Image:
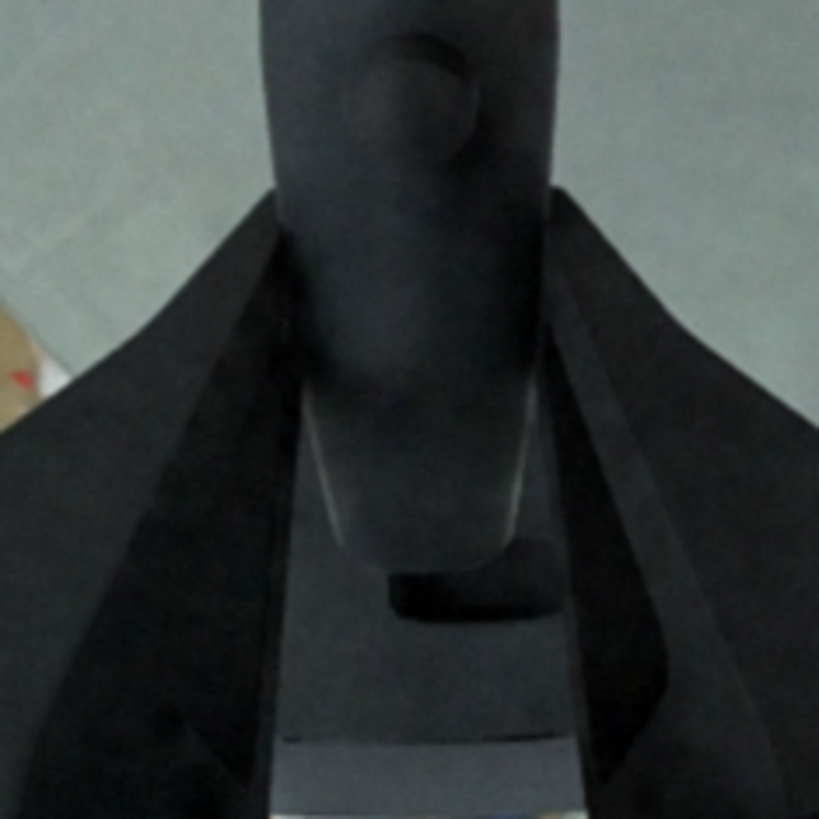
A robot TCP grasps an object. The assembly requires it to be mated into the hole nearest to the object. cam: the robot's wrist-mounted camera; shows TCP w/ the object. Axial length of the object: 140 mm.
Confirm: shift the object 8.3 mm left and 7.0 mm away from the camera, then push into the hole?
Not yet. That move goes the wrong way. Swing the object's back end 14 deg away from the camera, pivoting on its leading end. Shift the object 8.3 mm right and 7.0 mm away from the camera. Then slide it straight in.
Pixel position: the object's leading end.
(424, 545)
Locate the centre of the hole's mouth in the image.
(478, 579)
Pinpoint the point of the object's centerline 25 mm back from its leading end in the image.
(421, 454)
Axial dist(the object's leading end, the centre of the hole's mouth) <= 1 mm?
No
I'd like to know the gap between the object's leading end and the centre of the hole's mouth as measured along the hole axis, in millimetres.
16.0
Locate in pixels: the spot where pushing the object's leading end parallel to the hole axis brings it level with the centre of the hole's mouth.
(426, 610)
